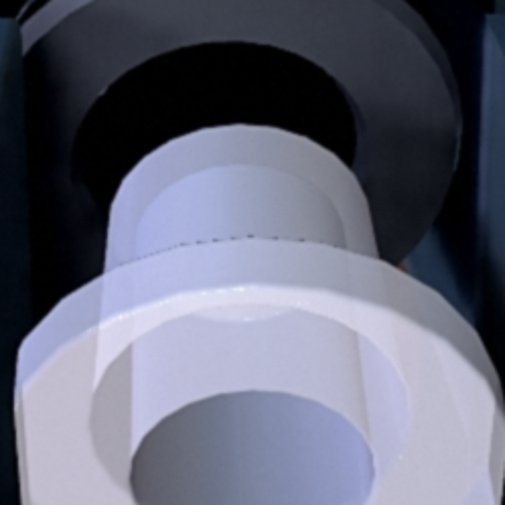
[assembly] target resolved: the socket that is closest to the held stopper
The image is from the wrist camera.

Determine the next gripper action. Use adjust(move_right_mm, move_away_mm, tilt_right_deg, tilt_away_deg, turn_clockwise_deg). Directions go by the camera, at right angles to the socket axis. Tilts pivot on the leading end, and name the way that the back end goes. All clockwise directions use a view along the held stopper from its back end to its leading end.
adjust(-0.4, -1.8, 3, 0, 0)
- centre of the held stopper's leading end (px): [239, 225]
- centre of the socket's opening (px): [220, 163]
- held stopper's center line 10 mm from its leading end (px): [249, 424]
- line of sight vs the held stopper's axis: 41.5 degrees
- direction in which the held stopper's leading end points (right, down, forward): [0.00, -0.52, 0.85]
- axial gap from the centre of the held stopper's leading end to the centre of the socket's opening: 1.7 mm
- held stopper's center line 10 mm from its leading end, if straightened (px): [267, 421]
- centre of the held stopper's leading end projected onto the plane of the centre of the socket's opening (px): [234, 196]
